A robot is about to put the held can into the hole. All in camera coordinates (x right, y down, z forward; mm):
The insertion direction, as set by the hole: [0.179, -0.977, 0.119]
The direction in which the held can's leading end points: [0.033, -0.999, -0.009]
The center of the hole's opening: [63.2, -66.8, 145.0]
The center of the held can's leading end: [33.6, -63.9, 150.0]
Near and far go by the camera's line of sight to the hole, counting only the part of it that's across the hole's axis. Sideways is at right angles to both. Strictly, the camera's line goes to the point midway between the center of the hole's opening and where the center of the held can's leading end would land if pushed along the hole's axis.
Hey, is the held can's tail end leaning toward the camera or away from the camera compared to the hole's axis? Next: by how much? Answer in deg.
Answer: Away, 9 degrees
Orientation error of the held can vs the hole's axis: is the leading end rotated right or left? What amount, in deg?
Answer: Left, 6 degrees
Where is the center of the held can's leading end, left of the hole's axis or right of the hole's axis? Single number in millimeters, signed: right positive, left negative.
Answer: -29
